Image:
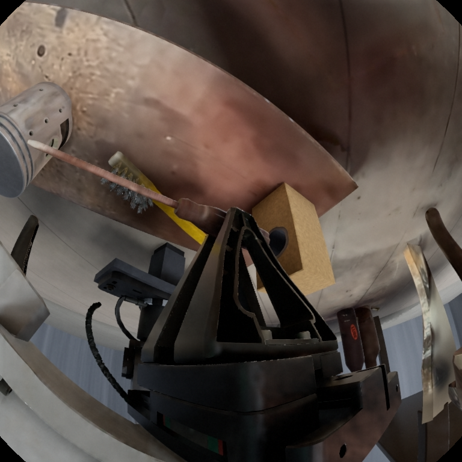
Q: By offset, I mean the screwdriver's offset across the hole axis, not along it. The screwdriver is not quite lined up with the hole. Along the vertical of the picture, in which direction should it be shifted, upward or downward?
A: Upward
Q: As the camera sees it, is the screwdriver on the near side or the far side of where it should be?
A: the near side
